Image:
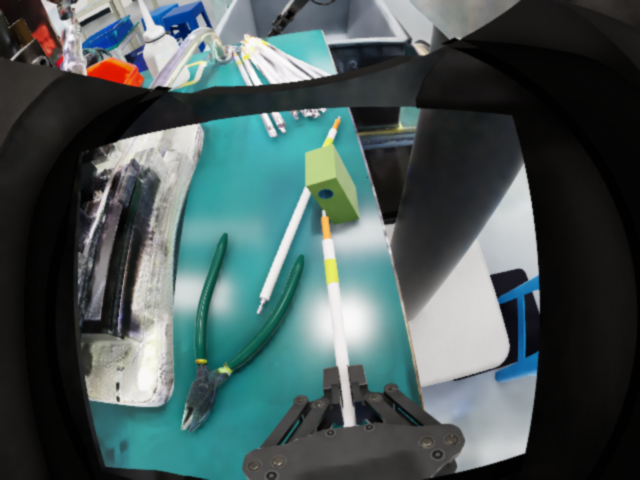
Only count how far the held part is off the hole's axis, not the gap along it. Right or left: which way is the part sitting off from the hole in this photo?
left
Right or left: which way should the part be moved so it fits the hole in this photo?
right
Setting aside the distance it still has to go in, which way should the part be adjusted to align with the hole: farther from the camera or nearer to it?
Nearer
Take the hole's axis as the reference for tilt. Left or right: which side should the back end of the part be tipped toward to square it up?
Left
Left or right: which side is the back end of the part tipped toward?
Right
